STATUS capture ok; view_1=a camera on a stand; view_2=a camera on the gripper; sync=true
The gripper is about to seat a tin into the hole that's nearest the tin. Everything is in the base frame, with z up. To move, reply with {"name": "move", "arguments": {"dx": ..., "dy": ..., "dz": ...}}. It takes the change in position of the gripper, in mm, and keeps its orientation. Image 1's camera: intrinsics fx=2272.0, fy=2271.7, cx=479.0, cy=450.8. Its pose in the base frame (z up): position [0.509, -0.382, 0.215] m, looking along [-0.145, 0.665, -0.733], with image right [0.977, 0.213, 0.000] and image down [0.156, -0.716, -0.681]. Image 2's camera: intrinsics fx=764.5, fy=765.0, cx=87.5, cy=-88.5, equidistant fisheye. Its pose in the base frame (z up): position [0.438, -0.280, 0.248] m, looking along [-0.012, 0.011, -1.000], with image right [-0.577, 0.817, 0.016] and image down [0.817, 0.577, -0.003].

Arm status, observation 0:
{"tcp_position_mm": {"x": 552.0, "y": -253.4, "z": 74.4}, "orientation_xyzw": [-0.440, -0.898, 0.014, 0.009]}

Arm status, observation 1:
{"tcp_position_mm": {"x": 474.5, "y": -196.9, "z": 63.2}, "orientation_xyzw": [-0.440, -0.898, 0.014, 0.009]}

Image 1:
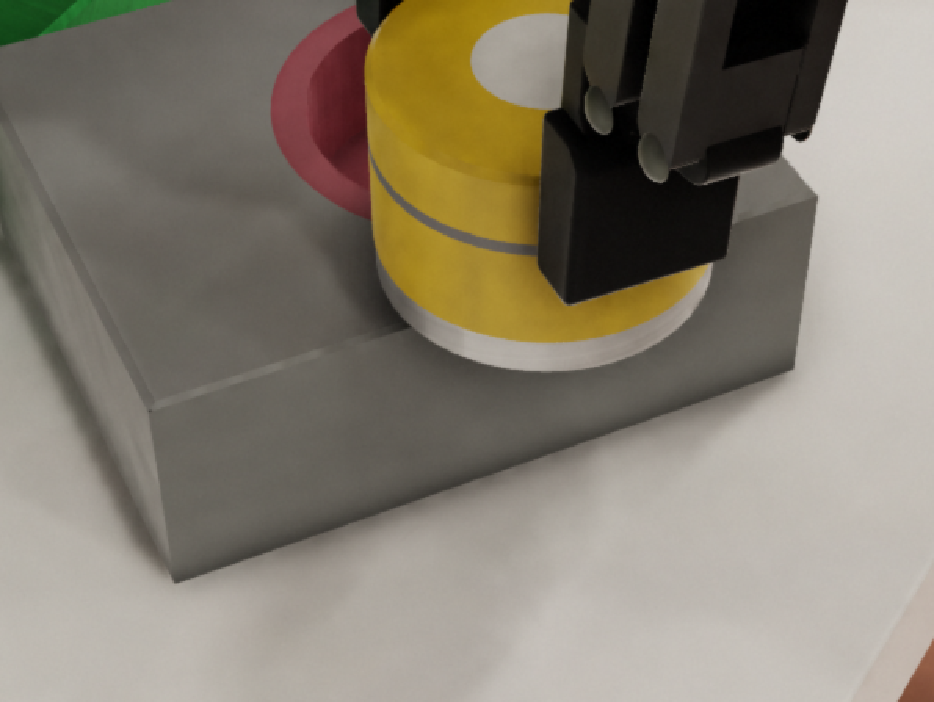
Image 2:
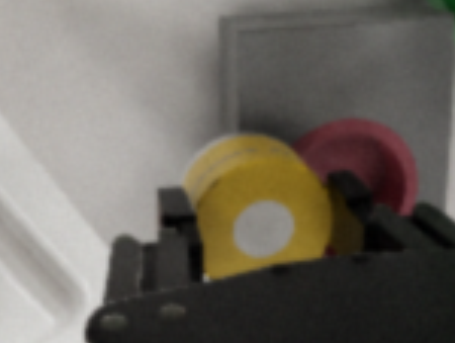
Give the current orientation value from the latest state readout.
[-0.440, -0.898, 0.014, 0.009]
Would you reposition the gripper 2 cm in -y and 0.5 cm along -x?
{"name": "move", "arguments": {"dx": -5.0, "dy": -20.0, "dz": 0.0}}
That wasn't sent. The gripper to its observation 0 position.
{"name": "move", "arguments": {"dx": 77.5, "dy": -56.5, "dz": 11.2}}
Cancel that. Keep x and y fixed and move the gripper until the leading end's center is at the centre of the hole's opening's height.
{"name": "move", "arguments": {"dx": 0.0, "dy": 0.0, "dz": -3.7}}
